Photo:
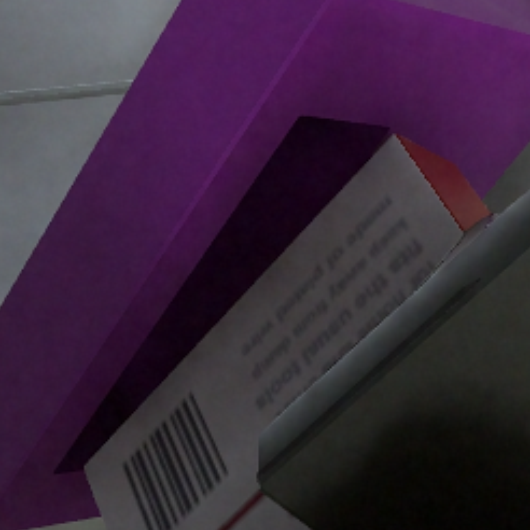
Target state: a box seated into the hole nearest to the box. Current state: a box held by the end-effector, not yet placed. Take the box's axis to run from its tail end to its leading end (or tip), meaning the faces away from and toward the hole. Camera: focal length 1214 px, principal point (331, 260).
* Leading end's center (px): (260, 320)
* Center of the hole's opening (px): (210, 312)
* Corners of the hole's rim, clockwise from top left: (299, 114), (391, 127), (142, 461), (51, 474)
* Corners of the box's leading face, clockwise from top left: (393, 131), (455, 162), (151, 476), (81, 466)
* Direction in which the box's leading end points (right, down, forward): [-0.41, -0.70, 0.58]
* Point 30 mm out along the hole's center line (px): (321, 492)
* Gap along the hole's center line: 4.9 mm
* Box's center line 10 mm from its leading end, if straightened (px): (297, 378)
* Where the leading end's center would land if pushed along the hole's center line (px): (243, 294)
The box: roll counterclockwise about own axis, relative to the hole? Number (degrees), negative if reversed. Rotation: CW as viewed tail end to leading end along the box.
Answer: -10
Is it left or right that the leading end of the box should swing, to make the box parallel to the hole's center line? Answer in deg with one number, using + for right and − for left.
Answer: -4
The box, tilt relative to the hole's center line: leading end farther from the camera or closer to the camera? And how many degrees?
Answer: 7° farther
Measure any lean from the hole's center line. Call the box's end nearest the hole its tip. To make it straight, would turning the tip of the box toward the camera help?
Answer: Yes
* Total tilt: 8°
